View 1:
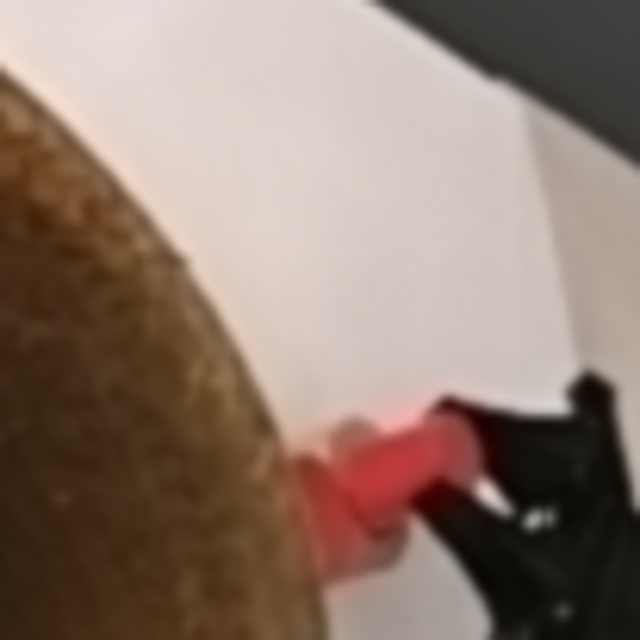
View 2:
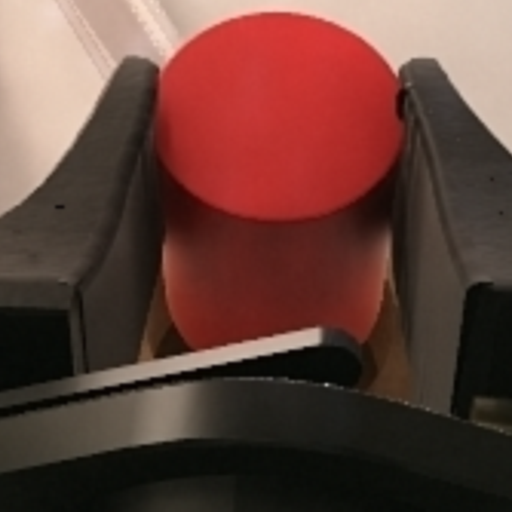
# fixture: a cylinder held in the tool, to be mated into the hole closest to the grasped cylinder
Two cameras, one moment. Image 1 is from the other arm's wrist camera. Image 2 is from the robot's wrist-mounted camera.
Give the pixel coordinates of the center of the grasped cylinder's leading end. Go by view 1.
(370, 484)

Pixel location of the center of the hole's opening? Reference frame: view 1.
(371, 492)

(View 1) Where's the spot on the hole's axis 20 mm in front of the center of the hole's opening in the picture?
(407, 479)

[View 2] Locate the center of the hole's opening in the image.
(268, 310)

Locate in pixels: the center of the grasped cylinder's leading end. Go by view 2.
(273, 284)

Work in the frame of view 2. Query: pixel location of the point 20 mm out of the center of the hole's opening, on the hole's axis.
(272, 248)

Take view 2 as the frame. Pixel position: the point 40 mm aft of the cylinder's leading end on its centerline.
(276, 147)

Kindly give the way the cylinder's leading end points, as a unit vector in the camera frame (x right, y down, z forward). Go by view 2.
[0.04, 0.60, 0.80]

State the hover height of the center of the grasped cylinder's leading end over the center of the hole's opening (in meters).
0.0020 m

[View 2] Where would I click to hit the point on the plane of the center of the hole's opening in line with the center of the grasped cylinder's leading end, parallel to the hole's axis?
(273, 290)

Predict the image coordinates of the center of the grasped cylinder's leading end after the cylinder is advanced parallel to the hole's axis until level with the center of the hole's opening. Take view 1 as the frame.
(366, 486)

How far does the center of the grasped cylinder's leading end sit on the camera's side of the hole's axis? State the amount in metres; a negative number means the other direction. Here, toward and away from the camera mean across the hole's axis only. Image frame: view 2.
-0.0036

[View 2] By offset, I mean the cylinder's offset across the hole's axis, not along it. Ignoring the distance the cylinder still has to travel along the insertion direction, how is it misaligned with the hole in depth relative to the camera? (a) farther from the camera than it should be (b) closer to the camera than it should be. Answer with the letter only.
a

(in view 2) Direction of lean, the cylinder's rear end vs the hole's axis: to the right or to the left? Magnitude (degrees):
left, 1.1°

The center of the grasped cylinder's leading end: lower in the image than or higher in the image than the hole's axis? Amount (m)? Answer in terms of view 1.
higher, 0.0030 m
